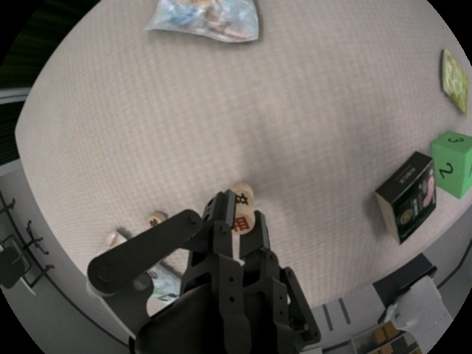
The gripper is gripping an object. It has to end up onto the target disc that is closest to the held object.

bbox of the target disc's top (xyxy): [228, 189, 253, 211]
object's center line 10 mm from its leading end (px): [238, 223]
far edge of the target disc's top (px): [239, 211]
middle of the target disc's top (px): [240, 200]
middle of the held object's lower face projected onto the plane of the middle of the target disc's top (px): [240, 196]
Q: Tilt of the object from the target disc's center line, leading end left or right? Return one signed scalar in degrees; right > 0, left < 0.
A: -1
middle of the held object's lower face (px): [238, 214]
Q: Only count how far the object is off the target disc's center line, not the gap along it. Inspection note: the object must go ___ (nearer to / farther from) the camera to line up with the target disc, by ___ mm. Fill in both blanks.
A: Farther from, 4 mm
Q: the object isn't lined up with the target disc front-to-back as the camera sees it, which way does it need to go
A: back, away from the camera
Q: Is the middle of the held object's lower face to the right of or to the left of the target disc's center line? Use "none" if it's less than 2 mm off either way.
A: none
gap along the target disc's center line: 32 mm
